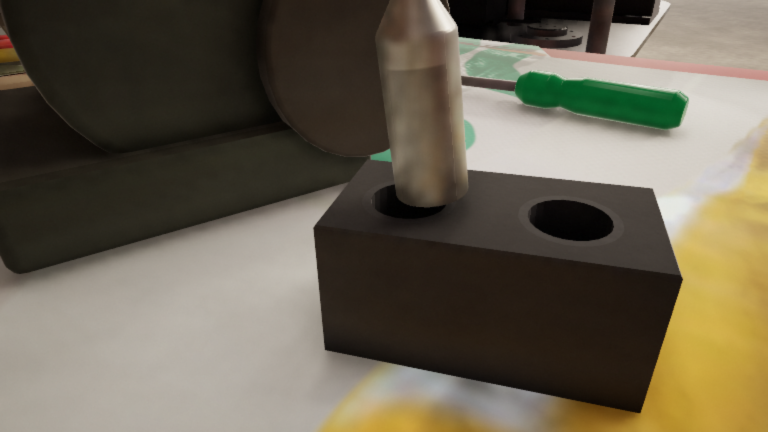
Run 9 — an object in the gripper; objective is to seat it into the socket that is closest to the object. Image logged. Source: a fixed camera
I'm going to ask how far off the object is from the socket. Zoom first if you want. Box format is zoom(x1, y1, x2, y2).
zoom(280, 0, 570, 290)
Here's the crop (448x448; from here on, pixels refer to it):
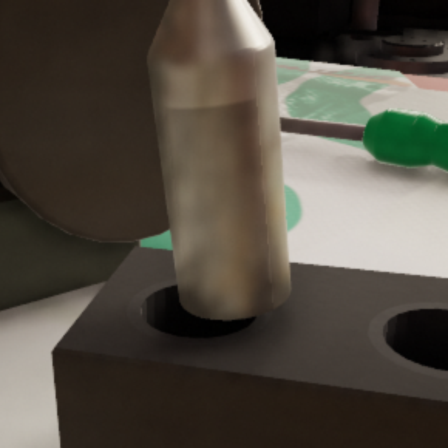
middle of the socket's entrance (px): (199, 308)
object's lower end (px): (235, 296)
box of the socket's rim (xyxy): [140, 282, 258, 337]
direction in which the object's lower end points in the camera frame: [0.13, 0.87, 0.47]
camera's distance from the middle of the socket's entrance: 12.7 cm
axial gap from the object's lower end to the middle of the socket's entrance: 2.9 mm
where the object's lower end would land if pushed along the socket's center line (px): (234, 312)
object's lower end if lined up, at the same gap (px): (199, 292)
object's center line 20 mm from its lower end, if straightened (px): (239, 167)
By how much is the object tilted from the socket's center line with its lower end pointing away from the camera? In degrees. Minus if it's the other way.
-1
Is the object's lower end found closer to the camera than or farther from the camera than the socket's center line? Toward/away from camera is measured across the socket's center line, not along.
closer
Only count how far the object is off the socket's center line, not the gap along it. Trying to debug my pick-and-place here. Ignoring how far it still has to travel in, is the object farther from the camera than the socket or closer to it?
Closer
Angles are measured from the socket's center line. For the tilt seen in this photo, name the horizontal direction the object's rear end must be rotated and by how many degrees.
Right, 7°
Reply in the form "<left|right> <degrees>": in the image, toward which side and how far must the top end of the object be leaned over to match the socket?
right 7
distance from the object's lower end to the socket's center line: 5.6 mm
